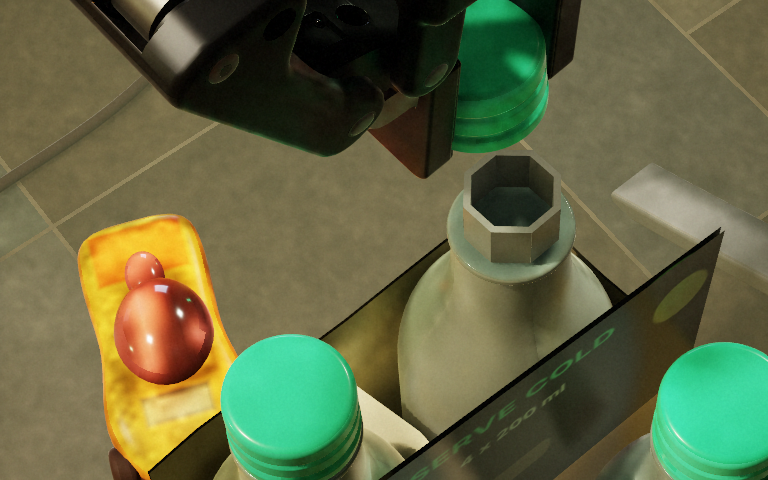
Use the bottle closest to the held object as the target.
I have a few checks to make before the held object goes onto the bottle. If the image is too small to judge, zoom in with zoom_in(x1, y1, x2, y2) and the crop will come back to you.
zoom_in(320, 0, 670, 350)
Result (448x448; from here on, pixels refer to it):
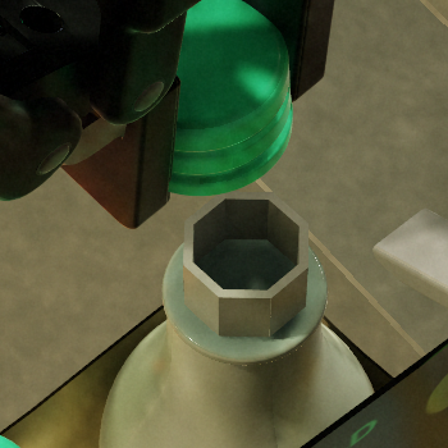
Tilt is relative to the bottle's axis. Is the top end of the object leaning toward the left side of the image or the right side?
Left side
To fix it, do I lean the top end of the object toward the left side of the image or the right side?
Right side
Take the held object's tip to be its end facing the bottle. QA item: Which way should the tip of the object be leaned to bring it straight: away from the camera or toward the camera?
The tip should be leaned 4° away from the camera.
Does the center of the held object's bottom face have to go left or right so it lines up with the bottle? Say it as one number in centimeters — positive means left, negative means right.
-0.6
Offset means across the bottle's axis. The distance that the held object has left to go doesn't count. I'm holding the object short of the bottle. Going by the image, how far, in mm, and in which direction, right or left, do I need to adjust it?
6 mm, right
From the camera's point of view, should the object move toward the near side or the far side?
Toward the near side.
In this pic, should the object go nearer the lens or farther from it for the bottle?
Nearer
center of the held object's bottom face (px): (203, 126)
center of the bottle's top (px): (246, 243)
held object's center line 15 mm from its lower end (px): (197, 60)
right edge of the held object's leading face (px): (293, 123)
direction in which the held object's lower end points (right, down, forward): [0.10, 0.56, 0.82]
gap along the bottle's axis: 2.8 cm
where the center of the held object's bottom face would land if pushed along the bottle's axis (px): (204, 227)
